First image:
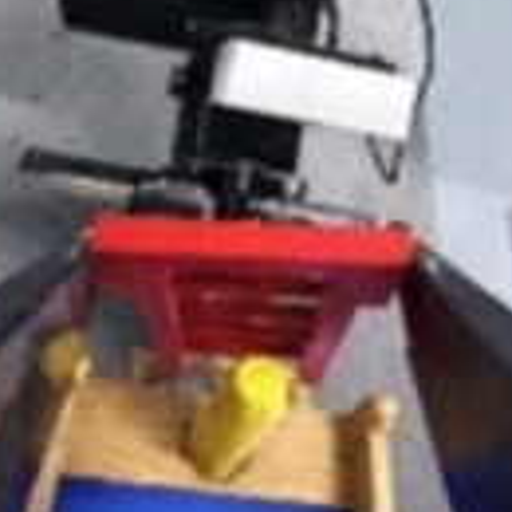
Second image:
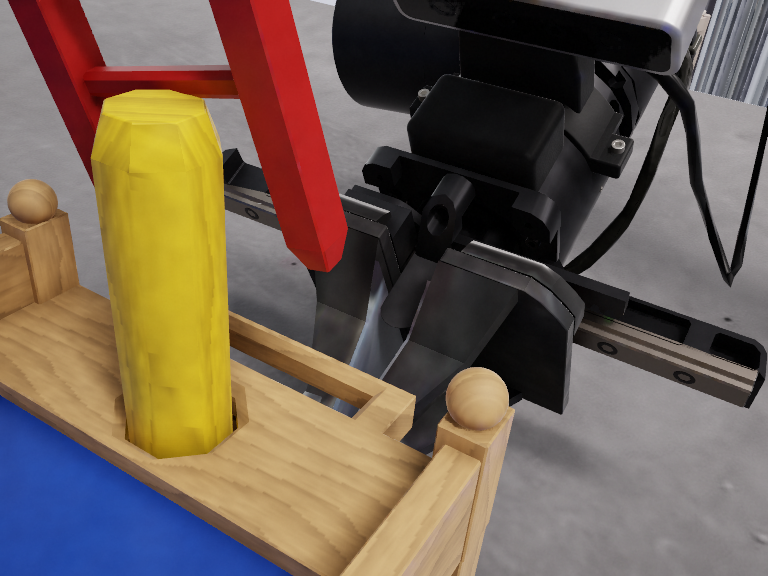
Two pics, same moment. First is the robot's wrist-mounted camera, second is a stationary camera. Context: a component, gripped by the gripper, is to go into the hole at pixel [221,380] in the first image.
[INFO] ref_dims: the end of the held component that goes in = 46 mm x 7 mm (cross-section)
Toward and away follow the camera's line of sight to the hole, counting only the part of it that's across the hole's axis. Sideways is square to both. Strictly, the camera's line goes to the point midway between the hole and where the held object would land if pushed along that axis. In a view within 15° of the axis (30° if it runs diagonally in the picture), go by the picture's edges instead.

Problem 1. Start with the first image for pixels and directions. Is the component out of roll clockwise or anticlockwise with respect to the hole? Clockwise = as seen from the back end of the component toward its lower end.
anticlockwise
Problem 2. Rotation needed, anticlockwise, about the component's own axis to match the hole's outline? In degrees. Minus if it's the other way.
-2
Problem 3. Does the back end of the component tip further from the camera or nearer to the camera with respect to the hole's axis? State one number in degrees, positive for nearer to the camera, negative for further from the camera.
15
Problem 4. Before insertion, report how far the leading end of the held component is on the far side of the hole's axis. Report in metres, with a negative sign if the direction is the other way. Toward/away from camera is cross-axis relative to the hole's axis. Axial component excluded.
-0.007
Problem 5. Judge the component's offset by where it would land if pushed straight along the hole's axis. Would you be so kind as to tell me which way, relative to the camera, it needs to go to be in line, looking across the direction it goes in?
Away from the camera
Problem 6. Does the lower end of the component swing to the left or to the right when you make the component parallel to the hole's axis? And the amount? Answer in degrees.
left, 7 deg
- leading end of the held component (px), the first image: (241, 374)
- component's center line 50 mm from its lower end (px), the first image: (245, 324)
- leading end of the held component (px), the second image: (229, 250)
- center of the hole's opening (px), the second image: (259, 351)
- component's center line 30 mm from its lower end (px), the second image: (164, 75)
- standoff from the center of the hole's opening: 0.026 m
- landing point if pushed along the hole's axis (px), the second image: (233, 373)
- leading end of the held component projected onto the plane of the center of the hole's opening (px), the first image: (221, 406)
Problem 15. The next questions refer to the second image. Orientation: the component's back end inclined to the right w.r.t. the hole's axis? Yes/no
no
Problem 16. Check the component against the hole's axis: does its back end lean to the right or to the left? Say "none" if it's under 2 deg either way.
left
